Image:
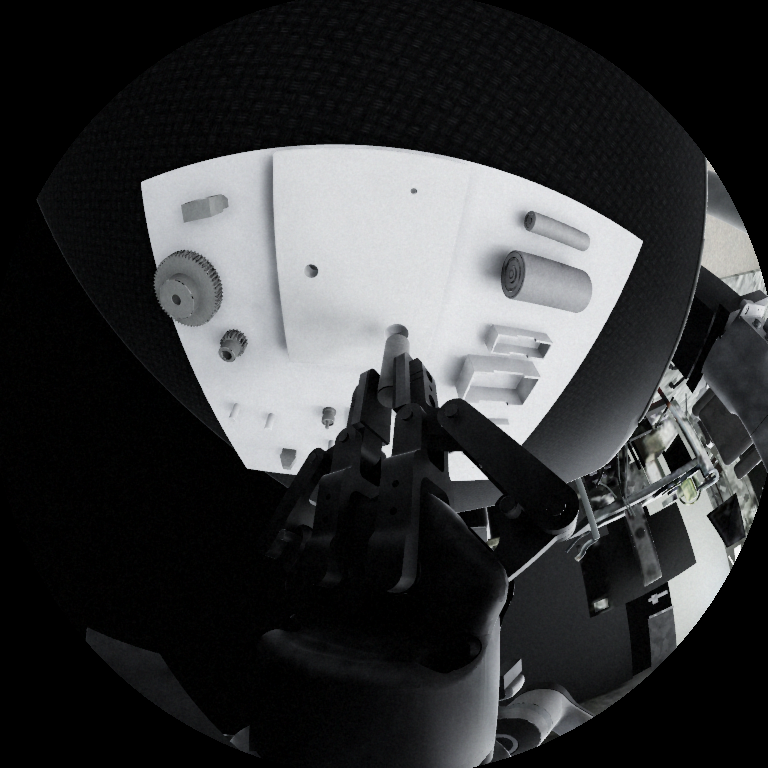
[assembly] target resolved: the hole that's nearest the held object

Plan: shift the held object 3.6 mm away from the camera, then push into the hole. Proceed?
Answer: Not yet. Tilt the held object's tail end 6 degrees right and 4 degrees away from the camera, pivoting on its leading end. Then make that move, and guide it straight in.
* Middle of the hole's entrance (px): (396, 334)
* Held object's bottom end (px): (397, 344)
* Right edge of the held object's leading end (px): (409, 344)
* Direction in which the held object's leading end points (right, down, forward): [0.10, -0.66, 0.75]
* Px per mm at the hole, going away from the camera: 1.2
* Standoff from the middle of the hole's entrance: 16.6 mm
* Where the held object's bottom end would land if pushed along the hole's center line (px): (396, 329)
